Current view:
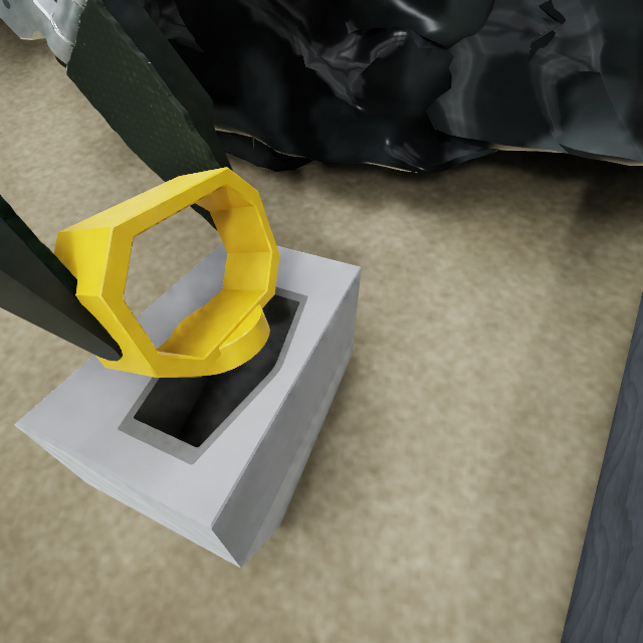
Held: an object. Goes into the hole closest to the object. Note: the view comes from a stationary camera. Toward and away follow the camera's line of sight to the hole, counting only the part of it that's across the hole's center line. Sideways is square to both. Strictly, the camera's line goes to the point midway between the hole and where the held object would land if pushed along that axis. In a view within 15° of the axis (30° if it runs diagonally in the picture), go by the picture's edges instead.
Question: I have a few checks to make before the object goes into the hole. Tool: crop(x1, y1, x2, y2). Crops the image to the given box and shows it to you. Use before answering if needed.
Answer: crop(0, 90, 390, 480)
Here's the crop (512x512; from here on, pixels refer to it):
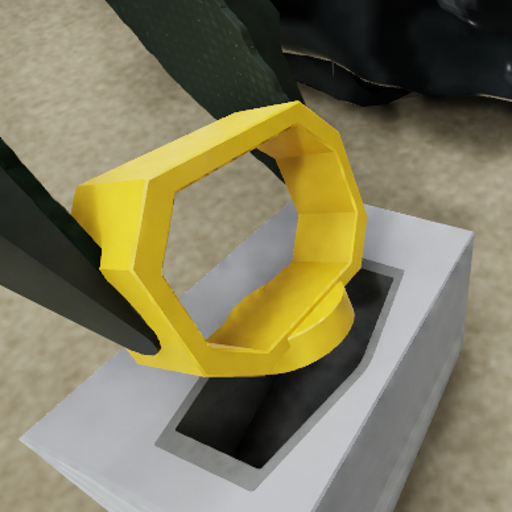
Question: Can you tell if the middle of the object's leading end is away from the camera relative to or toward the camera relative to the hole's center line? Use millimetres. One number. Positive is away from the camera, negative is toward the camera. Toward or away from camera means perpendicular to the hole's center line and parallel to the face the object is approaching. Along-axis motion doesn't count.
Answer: 0
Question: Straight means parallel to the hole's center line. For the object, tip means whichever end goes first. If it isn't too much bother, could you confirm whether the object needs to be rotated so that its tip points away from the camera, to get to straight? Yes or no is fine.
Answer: Yes
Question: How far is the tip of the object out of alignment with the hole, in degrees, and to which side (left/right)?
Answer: 9 degrees, right
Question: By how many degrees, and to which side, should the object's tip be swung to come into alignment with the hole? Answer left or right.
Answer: 9 degrees, left
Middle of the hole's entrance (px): (300, 342)
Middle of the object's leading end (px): (297, 332)
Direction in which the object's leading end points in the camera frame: [0.24, 0.80, 0.56]
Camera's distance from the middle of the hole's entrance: 9.9 cm
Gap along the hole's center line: 4 mm
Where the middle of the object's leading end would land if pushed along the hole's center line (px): (300, 343)
